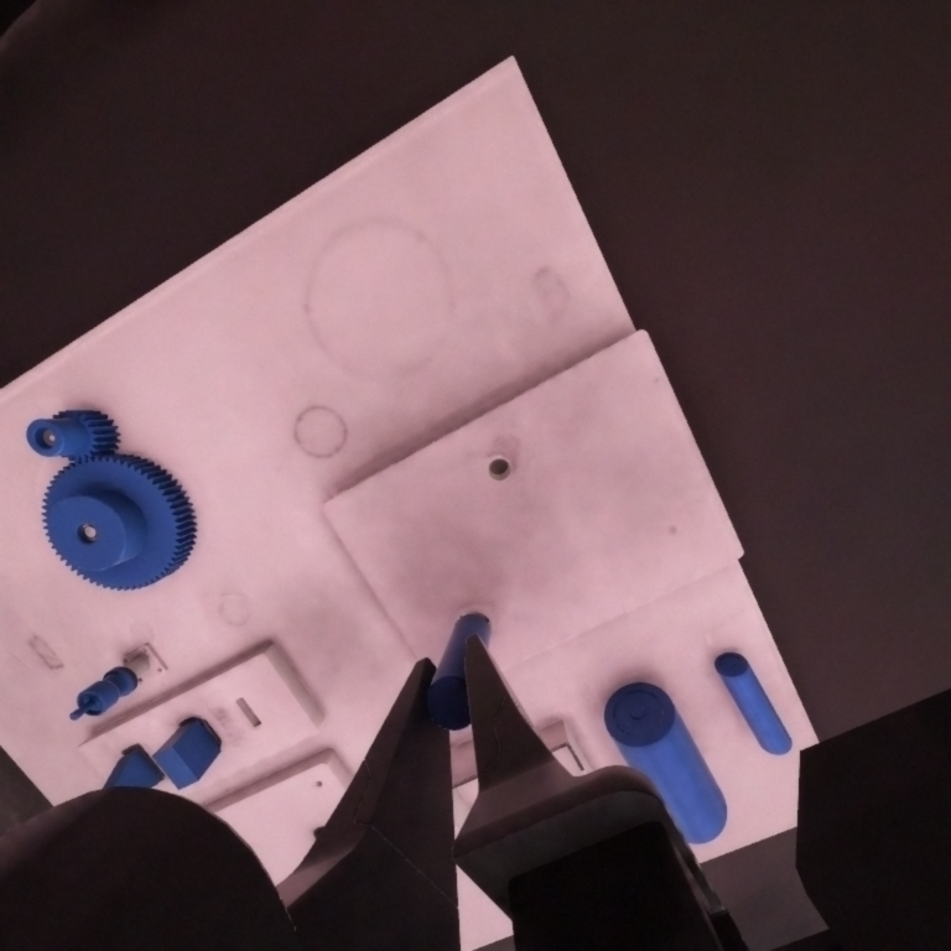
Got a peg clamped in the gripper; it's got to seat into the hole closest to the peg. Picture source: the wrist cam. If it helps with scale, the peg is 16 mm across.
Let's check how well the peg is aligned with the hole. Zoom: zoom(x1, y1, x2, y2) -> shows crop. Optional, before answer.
zoom(330, 530, 580, 780)
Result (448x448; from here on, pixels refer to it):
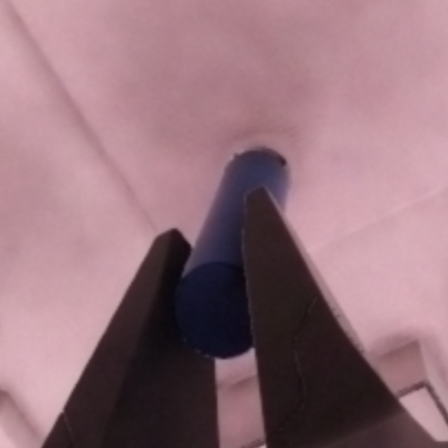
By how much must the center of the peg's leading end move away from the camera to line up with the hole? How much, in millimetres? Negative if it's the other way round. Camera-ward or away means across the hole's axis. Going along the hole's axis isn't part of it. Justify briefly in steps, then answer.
Leading end at [255, 183], hole at [257, 178]
Gap along the axis ≈ 7.7 mm
Pushed straight in, it lands at [256, 164]
Its miss has a component of 13.6 px towards the camera
Scale that way ≈ 3.64 px/mm
Offset = 13.6 / 3.64 = 3.7 mm
Answer: 3.7
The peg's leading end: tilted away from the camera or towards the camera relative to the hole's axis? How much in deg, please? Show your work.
Leading end at [255, 183]
50 mm back along its center line: [220, 311]
If it were straight, that would be at [247, 365]
The difference has a component of 46.8 px towards the camera
At about 5.3 px/mm, that's 46.8 / 5.3 = 8.8 mm
Its back end leans asin(8.8 / 50) = 10° that way, so its leading end points away from the camera
Answer: 10° away
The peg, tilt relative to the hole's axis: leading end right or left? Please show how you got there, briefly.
Leading end at [255, 183]
50 mm back along its center line: [220, 311]
If it were straight, that would be at [247, 365]
The difference has a component of 29.4 px left
At about 6.12 px/mm, that's 29.4 / 6.12 = 4.8 mm
Its back end leans asin(4.8 / 50) = 6° that way, so its leading end points right
Answer: Right
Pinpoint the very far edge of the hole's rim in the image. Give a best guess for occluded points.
[256, 209]
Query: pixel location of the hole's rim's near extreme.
[259, 146]
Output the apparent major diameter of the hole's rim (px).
69
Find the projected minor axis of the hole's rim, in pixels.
62
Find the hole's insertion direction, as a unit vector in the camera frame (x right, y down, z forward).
[0.02, -0.18, 0.98]
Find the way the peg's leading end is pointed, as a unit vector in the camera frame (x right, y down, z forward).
[0.11, 0.00, 0.99]
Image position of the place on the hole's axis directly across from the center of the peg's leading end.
[256, 197]
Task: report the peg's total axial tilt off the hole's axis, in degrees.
12
